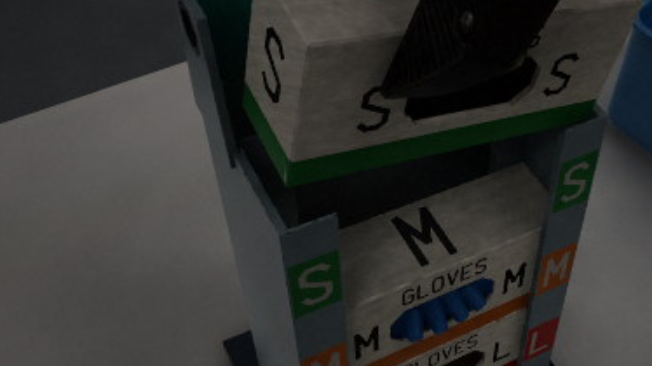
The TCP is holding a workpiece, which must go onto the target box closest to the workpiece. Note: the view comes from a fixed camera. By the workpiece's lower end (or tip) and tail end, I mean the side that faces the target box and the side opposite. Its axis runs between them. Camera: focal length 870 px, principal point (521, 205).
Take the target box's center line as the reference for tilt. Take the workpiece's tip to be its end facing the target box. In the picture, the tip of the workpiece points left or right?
left
